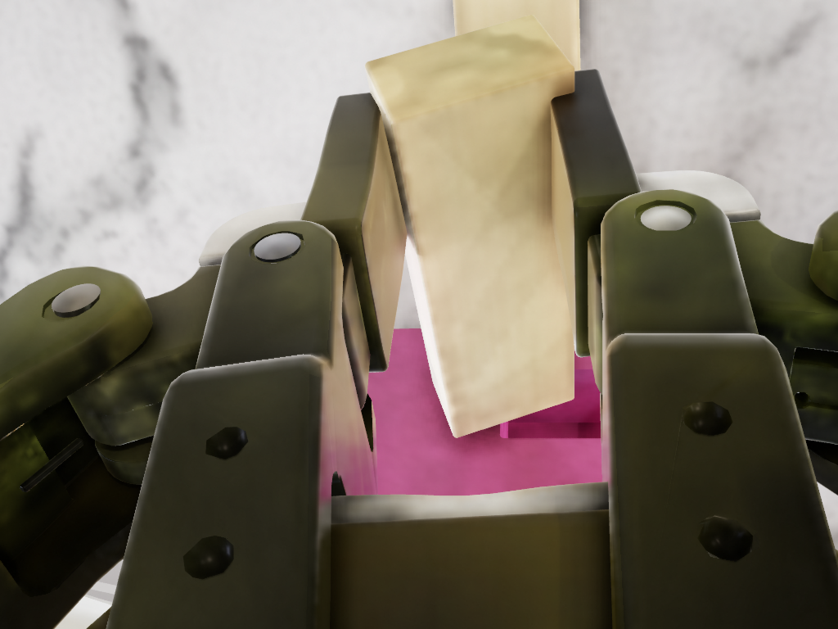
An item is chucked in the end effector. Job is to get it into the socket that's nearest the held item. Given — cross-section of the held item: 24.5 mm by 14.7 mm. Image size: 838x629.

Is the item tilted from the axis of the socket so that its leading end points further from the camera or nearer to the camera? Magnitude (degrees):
nearer, 1°

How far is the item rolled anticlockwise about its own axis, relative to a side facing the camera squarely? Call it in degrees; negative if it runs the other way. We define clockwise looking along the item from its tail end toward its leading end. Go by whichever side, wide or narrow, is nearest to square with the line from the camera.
15

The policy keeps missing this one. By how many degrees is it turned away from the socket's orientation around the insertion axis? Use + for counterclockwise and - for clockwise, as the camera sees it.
22°

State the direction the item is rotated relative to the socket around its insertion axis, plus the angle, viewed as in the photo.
counterclockwise, 22°

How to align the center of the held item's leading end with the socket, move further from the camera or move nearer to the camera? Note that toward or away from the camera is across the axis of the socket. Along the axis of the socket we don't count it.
further

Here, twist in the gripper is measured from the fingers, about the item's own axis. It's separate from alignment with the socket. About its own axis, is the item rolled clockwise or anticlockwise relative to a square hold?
anticlockwise

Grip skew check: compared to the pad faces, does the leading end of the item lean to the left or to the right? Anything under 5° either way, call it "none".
none
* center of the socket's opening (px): (566, 402)
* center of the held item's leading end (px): (502, 390)
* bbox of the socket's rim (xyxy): [499, 368, 636, 438]
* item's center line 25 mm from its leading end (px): (493, 308)
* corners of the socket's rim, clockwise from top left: (502, 370), (630, 368), (636, 438), (499, 438)
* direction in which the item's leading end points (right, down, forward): [0.14, 0.64, 0.75]
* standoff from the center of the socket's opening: 6.7 mm
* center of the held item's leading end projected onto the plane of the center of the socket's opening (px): (504, 409)
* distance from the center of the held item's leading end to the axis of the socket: 12.5 mm
